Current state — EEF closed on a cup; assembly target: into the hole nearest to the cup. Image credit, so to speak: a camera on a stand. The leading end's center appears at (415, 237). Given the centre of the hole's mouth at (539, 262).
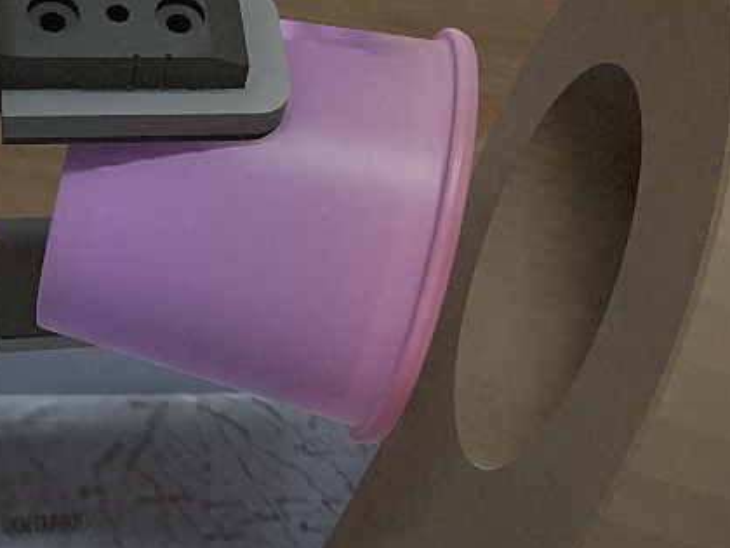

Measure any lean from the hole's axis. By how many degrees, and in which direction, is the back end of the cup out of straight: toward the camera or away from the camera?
3°, away from the camera
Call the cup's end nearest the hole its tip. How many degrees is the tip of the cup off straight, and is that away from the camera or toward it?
3°, toward the camera
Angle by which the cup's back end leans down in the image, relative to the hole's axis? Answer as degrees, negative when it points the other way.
5
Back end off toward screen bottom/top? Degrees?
Toward screen bottom, 5°
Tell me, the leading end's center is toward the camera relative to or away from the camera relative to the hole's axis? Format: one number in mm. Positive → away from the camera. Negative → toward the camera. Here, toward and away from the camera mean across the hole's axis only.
4.0
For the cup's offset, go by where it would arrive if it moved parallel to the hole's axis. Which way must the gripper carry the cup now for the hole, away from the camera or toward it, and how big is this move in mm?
Toward the camera, 4.0 mm.
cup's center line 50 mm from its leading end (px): (102, 166)
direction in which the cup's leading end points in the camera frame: [0.95, 0.22, 0.23]
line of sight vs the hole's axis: 71°
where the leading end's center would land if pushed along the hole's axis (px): (527, 274)
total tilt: 6°
